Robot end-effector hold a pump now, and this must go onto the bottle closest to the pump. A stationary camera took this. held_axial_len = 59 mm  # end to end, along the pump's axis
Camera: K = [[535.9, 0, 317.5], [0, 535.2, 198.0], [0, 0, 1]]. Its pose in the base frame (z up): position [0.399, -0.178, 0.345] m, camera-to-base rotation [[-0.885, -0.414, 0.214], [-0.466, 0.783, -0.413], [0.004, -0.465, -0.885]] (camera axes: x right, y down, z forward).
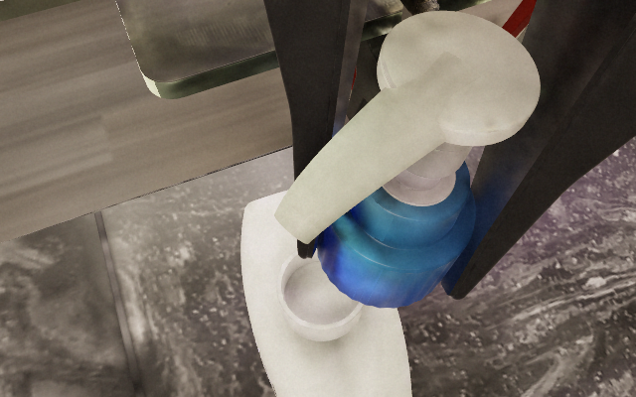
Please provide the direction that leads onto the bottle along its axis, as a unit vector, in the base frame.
[0.00, 0.00, -1.00]
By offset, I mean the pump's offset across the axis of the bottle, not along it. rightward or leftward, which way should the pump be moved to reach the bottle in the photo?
leftward
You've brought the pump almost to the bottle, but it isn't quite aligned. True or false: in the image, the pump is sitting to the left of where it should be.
False
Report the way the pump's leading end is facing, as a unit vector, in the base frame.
[0.05, 0.07, -1.00]
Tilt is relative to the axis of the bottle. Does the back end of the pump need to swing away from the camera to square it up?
No
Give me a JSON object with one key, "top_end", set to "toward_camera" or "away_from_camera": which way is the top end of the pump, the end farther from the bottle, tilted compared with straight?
{"top_end": "away_from_camera"}
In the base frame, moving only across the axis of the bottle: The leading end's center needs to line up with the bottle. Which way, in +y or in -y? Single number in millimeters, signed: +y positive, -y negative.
+4.2
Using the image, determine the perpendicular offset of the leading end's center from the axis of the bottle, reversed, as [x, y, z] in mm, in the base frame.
[12.9, 4.2, 0.0]
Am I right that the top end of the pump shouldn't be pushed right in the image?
Yes
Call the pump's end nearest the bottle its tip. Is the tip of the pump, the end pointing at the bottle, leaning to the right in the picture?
No
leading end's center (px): (381, 246)
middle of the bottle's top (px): (321, 284)
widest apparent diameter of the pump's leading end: 133 px
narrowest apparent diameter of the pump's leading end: 116 px
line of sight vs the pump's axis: 27°
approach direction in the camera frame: [0.00, 0.46, 0.89]
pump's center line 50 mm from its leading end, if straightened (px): (418, 115)
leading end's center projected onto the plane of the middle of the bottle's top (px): (368, 292)
